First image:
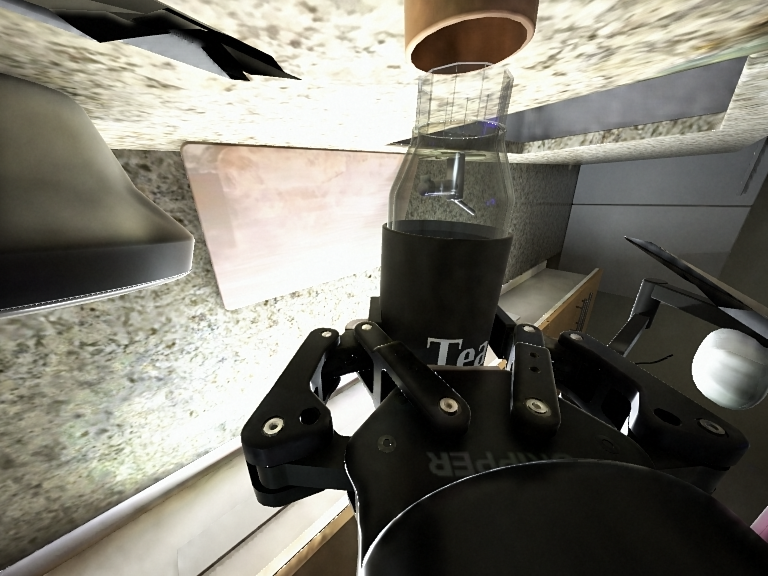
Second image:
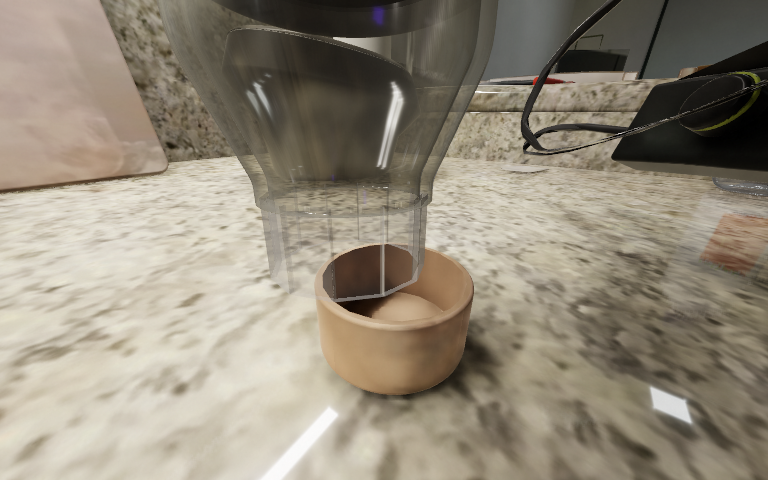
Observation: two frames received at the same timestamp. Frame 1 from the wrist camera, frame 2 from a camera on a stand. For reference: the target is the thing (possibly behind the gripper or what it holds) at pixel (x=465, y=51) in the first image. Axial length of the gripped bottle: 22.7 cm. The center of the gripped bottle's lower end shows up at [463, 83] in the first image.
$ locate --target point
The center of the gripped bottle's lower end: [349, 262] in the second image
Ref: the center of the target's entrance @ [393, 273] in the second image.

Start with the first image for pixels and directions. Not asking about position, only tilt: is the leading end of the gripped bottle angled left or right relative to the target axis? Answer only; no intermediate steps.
right
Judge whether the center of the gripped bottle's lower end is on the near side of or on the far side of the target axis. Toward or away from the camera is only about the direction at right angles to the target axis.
far side
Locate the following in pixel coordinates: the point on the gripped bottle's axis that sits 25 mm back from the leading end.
[455, 147]
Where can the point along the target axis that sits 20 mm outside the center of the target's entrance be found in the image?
[461, 112]
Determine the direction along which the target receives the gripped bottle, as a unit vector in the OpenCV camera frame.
[-0.05, -0.93, -0.37]
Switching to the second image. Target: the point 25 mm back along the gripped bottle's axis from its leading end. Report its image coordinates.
[346, 169]
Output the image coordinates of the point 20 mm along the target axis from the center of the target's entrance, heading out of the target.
[395, 209]
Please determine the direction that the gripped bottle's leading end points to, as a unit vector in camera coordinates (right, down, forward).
[0.00, 0.95, 0.32]
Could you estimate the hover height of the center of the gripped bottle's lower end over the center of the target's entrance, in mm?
6
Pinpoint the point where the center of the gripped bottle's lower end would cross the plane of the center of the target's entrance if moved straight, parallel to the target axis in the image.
[350, 281]
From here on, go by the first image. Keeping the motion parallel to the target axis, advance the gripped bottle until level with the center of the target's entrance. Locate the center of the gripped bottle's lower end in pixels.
[464, 65]
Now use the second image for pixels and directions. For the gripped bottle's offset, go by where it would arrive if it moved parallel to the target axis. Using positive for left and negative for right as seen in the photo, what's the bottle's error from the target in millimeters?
+13 mm
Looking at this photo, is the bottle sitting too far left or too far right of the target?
It's sitting too far left.
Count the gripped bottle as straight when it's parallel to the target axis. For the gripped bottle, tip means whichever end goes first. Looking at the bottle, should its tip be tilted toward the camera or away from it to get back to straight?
away
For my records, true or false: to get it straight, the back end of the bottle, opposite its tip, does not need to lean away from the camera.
True
